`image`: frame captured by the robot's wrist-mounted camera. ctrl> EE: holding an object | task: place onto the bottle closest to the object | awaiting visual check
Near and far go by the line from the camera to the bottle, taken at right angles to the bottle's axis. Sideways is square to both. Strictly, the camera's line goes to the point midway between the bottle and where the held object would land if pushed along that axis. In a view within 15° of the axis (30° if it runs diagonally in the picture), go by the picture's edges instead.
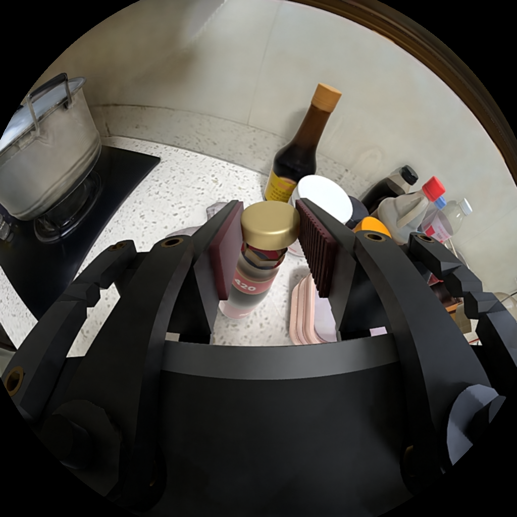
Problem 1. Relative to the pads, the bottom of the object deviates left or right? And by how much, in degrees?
0°

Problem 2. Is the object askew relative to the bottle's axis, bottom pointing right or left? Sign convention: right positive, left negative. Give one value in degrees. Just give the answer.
+22

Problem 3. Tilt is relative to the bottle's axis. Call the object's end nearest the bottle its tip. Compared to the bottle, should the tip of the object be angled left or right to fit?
Left.

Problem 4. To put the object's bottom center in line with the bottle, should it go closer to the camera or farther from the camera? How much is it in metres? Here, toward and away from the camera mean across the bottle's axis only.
Closer, 0.0016 m

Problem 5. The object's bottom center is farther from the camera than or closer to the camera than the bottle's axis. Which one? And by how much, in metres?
Farther, 0.0016 m

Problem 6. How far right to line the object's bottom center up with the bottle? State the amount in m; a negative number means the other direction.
+0.0009

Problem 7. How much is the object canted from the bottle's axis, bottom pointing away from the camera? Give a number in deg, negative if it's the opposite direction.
-13

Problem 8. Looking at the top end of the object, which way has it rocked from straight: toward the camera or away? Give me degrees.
Away from the camera, 13°
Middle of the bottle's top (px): (266, 241)
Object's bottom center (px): (270, 231)
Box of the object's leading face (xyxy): [241, 215, 299, 250]
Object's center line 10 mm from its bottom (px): (270, 217)
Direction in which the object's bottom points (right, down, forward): [0.06, 0.70, 0.71]
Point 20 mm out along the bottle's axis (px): (276, 223)
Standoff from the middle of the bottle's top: 0.0094 m
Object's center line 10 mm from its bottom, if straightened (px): (275, 221)
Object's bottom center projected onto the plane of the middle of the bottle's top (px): (266, 239)
